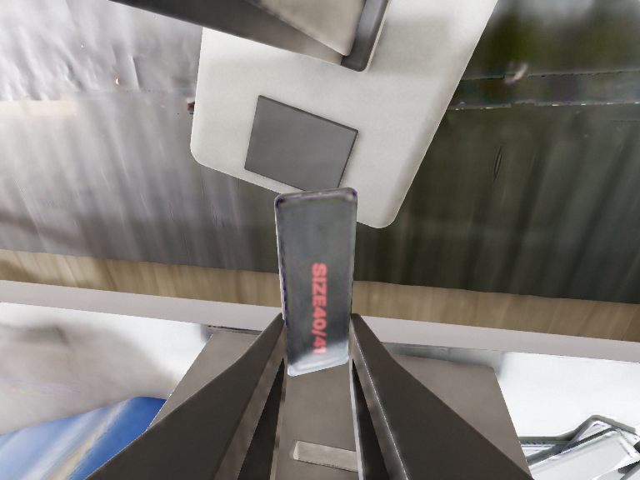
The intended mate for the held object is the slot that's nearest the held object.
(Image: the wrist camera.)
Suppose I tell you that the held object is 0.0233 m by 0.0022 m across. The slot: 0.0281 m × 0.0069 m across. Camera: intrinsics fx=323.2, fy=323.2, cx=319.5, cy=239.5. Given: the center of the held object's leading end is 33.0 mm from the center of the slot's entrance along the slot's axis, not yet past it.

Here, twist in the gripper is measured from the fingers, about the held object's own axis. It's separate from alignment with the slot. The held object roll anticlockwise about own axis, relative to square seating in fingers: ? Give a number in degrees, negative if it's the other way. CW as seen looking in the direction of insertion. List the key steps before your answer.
Across its leading end, its midline runs from (287, 375) to (347, 361)
Square in the fingers, that would run from (287, 368) to (349, 368)
So it's rolled about 17° anticlockwise
=> 17

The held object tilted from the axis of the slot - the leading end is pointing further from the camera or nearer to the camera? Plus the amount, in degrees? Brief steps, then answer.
If it were straight, the held object would be seen about 42° from end-on
It's seen about 41° from end-on
Its back end leans 42 - 41 = 1° nearer to the camera, so its leading end points further from the camera
=> Further, 1 degree

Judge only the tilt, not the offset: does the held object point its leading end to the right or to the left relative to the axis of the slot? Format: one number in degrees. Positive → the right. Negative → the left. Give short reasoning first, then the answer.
Leading end at (318, 368)
50 mm back along its center line: (317, 249)
If it were straight, that would be at (316, 247)
The difference has a component of 0.9 px to the right
At about 3.38 px/mm, that's 0.9 / 3.38 = 0.3 mm
Its back end leans asin(0.3 / 50) = 0° that way
=> 0

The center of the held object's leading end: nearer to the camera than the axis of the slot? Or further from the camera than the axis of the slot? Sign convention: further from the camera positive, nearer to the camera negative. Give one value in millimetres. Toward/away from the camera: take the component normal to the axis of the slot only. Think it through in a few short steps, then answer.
Leading end at (318, 368), slot at (330, 456)
Gap along the axis ≈ 33.0 mm
Pushed straight in, it lands at (319, 425)
Its miss has a component of 30.5 px further from the camera
Scale that way ≈ 2.54 px/mm
Offset = 30.5 / 2.54 = 12.0 mm
=> 12.0

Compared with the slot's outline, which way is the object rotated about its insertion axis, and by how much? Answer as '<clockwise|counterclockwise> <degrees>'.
counterclockwise 27

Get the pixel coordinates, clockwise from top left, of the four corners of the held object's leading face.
(287, 373), (346, 359), (348, 363), (288, 378)

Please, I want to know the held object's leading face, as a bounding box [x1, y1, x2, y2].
[287, 359, 348, 378]

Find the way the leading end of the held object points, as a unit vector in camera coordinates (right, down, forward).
[0.00, 0.88, 0.47]

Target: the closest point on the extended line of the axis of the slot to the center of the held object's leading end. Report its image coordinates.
(331, 397)
